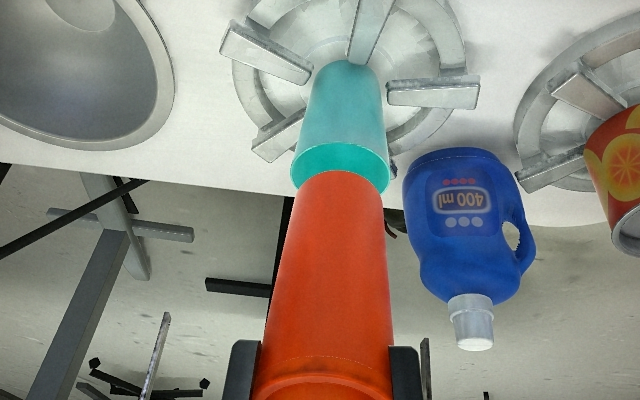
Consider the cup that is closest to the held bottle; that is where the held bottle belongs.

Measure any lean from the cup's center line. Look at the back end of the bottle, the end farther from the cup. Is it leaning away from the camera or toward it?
Toward it
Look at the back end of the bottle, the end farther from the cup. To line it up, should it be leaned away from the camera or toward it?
Away
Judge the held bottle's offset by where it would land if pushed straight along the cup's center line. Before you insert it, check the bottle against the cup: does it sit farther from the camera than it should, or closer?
Closer
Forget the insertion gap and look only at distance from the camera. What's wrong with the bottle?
Too close to the camera.
